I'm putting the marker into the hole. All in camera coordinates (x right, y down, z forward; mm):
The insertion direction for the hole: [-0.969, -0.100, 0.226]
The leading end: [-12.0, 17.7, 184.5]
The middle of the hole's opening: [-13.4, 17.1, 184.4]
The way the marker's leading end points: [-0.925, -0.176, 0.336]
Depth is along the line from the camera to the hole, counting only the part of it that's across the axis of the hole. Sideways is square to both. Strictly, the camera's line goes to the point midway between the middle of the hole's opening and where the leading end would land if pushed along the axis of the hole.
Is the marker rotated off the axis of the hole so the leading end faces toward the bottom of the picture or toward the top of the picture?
Up
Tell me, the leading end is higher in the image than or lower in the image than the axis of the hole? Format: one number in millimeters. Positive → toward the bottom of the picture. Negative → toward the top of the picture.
1
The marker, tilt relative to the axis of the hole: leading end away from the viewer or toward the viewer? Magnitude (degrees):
Away, 6 deg
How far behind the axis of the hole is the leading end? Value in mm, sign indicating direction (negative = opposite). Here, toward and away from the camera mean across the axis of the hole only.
0
